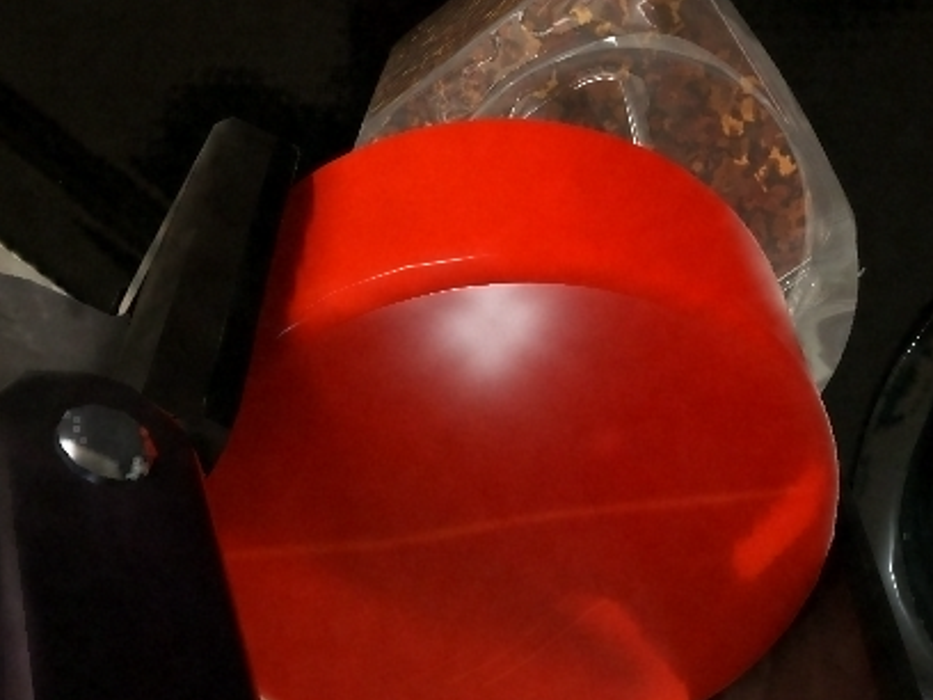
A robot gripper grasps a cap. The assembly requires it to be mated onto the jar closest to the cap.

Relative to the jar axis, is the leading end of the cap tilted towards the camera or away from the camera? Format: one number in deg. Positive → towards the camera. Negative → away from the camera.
12

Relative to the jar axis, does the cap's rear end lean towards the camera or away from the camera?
Away

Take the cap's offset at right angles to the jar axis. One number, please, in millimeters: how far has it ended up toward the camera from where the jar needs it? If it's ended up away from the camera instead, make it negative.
+4.7 mm

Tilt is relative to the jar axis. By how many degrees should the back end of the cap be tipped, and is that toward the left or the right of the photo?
3°, toward the right.
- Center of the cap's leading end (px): [497, 394]
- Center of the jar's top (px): [645, 302]
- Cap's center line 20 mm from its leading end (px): [509, 538]
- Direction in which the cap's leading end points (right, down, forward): [-0.10, -0.60, 0.80]
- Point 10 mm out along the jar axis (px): [659, 333]

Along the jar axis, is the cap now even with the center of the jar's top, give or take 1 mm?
No
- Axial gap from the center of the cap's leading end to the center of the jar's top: 0.0248 m
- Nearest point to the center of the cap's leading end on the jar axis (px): [684, 388]
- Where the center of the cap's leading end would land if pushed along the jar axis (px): [488, 306]
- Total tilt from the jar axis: 13°
